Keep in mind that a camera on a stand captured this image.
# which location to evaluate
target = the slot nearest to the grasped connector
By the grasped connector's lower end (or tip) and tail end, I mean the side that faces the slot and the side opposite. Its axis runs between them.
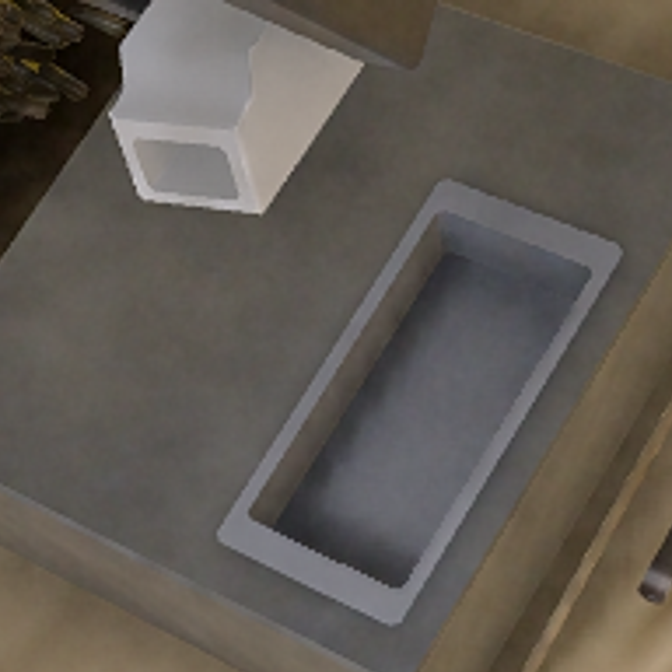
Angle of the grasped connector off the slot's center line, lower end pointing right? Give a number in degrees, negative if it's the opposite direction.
0
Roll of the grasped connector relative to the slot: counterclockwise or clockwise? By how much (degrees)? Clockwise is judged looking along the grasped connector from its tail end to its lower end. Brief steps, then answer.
Across its lower end, its midline runs from [226, 80] to [351, 90]
Matched to the slot, that would run from [231, 74] to [346, 97]
So it's rolled about 8° counterclockwise
Final answer: counterclockwise, 8°
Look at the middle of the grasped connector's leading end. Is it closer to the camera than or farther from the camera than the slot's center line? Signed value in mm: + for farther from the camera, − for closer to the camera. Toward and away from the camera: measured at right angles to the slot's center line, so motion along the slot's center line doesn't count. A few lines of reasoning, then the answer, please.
Lower end at [287, 85], slot at [420, 392]
Gap along the axis ≈ 25.7 mm
Pushed straight in, it lands at [341, 282]
Its miss has a component of 126.4 px farther from the camera
Scale that way ≈ 10.71 px/mm
Offset = 126.4 / 10.71 = 11.8 mm
Final answer: 11.8
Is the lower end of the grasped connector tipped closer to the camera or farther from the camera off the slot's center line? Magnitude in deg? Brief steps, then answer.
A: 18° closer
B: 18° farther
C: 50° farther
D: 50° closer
If it were straight, the grasped connector would be seen about 39° from end-on
It's seen about 57° from end-on
Its tail end leans 57 - 39 = 18° farther from the camera, so its lower end points closer to the camera
Final answer: A
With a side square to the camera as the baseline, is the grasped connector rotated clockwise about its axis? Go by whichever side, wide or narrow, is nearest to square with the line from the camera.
yes
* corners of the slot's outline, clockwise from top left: [438, 208], [595, 269], [400, 592], [244, 516]
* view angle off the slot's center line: 29°
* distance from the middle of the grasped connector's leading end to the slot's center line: 12.5 mm
